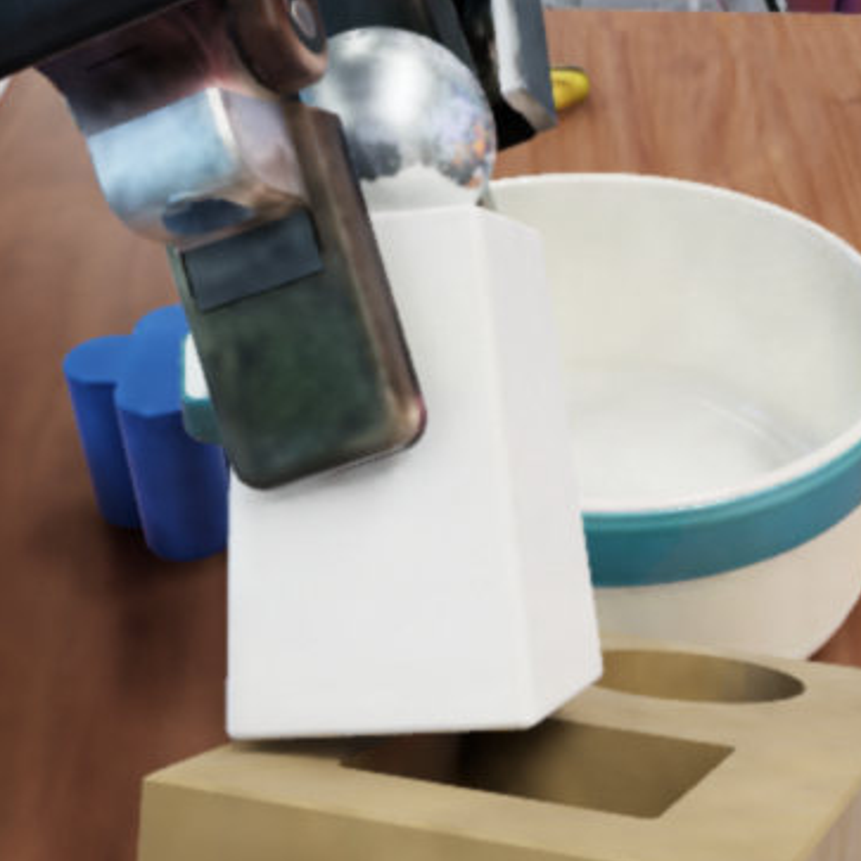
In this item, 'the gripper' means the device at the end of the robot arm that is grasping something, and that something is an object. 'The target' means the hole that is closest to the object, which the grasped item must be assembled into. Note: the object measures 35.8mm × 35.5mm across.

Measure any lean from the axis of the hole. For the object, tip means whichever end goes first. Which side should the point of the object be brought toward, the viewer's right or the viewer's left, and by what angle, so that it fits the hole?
The viewer's left, 9°

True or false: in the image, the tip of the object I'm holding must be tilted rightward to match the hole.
False

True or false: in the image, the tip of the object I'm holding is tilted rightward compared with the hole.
True

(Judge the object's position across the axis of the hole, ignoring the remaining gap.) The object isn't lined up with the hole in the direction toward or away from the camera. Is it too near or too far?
Too far

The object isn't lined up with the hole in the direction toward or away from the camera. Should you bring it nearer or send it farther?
Nearer

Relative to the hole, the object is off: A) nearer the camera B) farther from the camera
B

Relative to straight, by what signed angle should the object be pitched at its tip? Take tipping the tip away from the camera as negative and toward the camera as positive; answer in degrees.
-4°

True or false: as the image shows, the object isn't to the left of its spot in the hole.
False

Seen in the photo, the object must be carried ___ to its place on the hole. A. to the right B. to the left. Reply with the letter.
A

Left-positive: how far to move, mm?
-14.6 mm
